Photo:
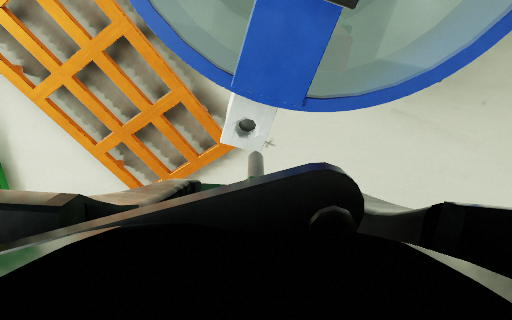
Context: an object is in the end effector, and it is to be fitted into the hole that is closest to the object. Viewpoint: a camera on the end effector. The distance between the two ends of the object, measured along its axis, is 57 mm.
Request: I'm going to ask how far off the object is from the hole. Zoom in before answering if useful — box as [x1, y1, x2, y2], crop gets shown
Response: [210, 90, 310, 190]
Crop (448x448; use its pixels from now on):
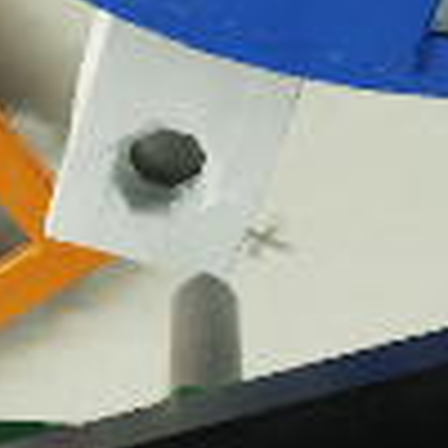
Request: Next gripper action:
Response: Tilt the object's tail end 5° away from the camera, pivoting on its leading end. Move the object 4 mm left and 7 mm toward the camera. Then slide it straight in.
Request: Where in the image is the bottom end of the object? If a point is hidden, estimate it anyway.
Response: [204, 281]
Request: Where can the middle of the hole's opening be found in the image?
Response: [167, 172]
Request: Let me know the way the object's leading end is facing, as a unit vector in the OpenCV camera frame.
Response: [0.00, -0.48, 0.88]
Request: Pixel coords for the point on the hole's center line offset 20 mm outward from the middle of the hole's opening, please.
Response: [163, 290]
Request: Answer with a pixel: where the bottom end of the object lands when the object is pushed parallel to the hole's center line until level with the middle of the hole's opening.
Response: [204, 234]
